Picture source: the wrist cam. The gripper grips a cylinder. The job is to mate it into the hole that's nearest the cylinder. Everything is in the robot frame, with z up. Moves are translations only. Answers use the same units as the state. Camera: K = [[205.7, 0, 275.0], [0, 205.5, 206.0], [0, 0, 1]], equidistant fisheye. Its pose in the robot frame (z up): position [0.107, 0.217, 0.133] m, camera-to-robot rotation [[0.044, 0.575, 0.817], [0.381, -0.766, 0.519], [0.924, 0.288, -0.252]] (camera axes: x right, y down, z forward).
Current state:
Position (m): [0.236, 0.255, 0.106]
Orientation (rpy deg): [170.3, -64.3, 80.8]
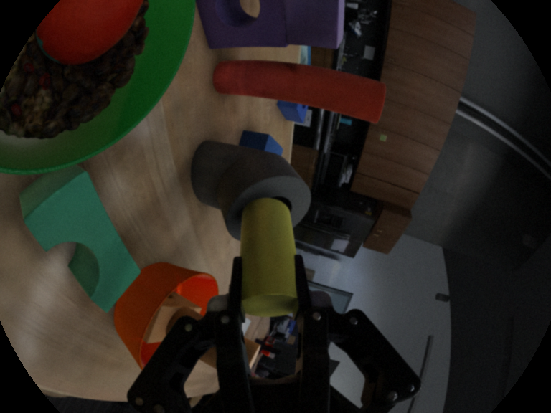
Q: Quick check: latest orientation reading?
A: [170.3, -64.3, 80.8]

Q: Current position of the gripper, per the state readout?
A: [0.236, 0.255, 0.106]
